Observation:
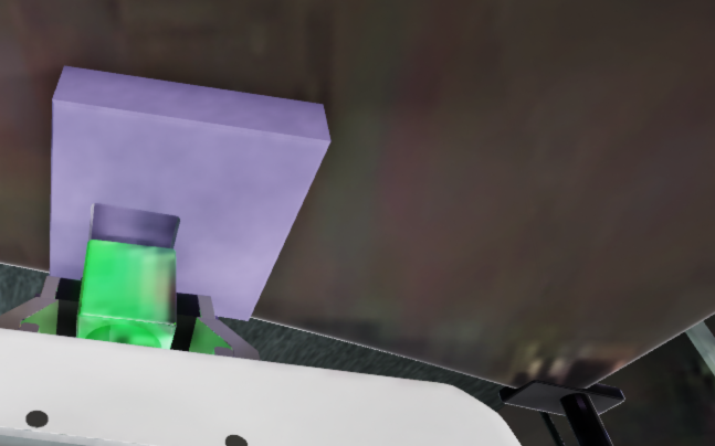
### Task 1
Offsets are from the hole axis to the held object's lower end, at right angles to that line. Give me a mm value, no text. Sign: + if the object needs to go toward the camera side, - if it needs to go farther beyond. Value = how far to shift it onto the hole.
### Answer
3

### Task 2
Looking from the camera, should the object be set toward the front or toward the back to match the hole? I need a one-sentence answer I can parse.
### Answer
It should be set toward the front.

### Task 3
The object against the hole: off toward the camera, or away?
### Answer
away

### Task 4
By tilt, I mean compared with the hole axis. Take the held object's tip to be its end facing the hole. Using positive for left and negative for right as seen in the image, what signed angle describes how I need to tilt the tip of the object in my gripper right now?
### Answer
-3.3°

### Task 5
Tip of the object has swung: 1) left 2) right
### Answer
1
